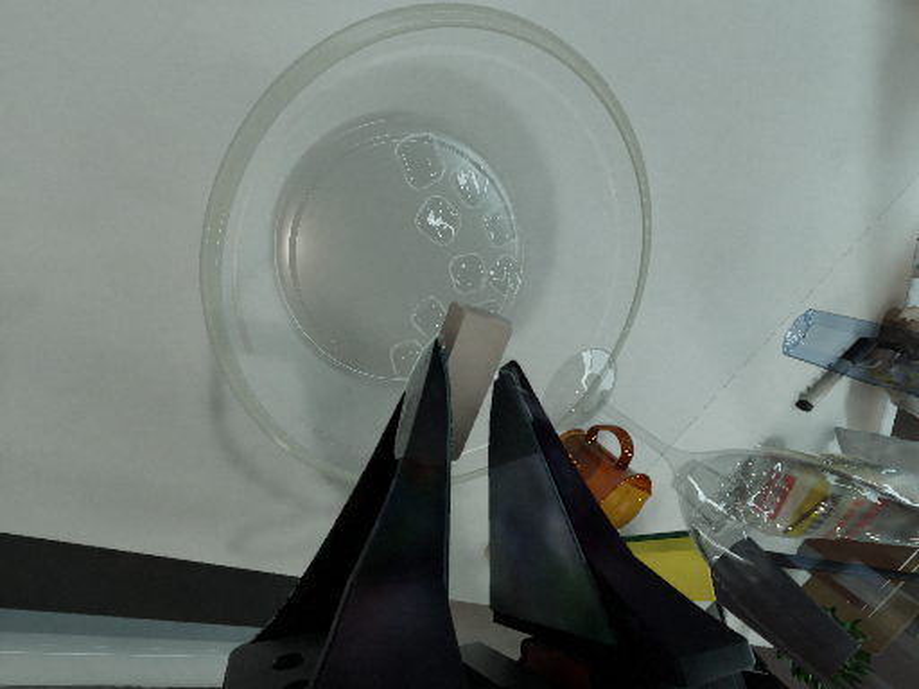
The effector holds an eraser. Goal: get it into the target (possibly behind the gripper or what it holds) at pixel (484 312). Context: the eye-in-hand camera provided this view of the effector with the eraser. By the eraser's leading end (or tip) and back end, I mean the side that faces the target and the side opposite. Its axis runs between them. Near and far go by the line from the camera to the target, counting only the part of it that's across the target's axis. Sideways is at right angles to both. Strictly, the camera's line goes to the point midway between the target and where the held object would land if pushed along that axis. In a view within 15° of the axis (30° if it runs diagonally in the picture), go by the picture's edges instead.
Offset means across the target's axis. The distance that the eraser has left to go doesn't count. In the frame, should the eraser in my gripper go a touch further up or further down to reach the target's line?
up
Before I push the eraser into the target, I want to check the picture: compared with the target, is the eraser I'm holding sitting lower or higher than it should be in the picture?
lower
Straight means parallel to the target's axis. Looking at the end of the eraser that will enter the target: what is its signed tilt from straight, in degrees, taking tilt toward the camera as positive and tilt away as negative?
-4°
